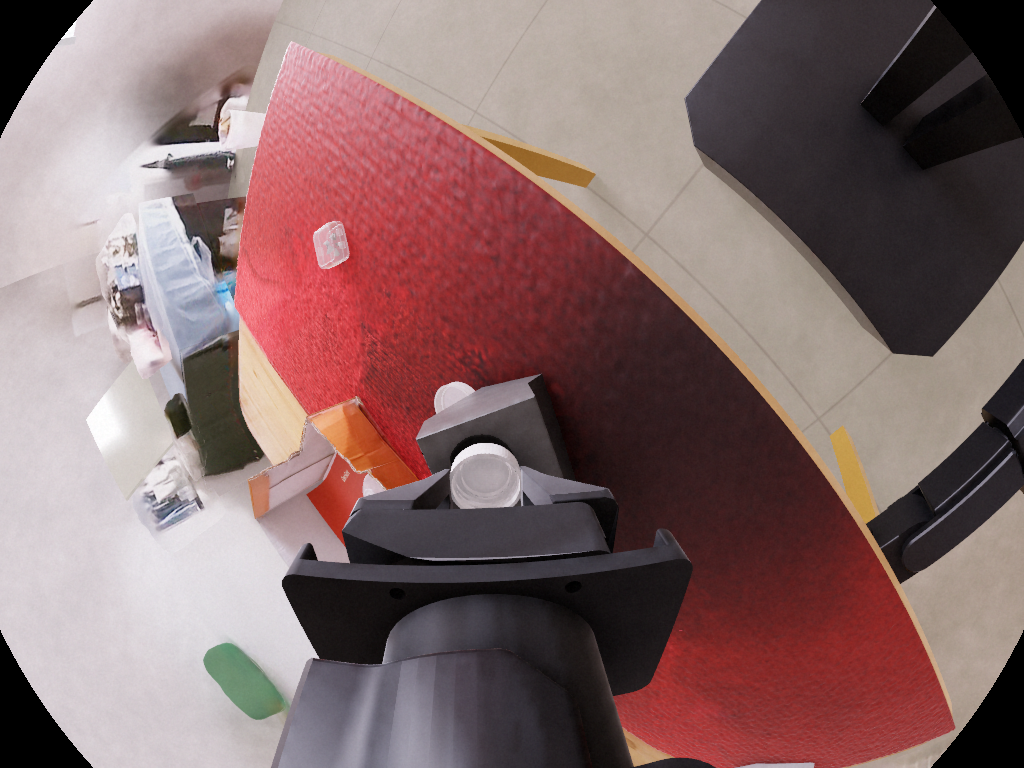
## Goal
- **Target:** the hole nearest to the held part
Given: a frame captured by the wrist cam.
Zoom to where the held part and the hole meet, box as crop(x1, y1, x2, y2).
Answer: crop(410, 410, 540, 540)
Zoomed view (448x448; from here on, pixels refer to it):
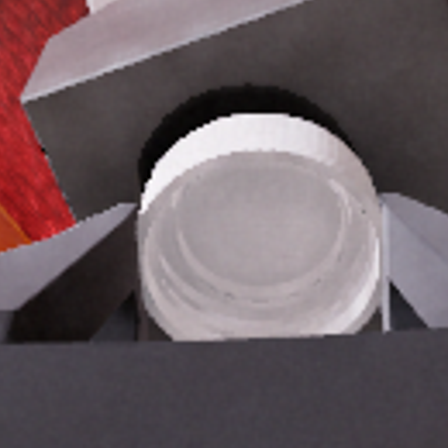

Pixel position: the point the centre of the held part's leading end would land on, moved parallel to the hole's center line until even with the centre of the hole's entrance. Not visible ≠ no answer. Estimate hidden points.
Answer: [259, 178]

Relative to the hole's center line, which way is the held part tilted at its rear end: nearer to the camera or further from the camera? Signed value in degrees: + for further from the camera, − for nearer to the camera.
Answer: 6

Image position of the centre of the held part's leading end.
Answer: [260, 213]

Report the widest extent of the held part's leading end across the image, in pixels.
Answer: 232

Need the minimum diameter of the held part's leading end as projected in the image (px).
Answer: 198

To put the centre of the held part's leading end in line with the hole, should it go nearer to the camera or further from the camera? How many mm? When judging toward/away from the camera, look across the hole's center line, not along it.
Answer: 2.1 mm further

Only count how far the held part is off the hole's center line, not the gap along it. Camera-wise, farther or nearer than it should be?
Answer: Nearer

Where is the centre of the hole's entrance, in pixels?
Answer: [248, 192]

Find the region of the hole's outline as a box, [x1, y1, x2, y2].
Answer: [134, 84, 362, 292]

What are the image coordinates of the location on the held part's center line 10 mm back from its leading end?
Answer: [261, 249]

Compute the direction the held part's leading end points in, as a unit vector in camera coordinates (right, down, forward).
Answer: [-0.07, -0.30, 0.95]

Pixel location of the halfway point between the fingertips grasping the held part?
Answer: [261, 242]

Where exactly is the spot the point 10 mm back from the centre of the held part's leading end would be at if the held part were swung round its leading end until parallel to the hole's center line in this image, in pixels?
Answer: [261, 242]
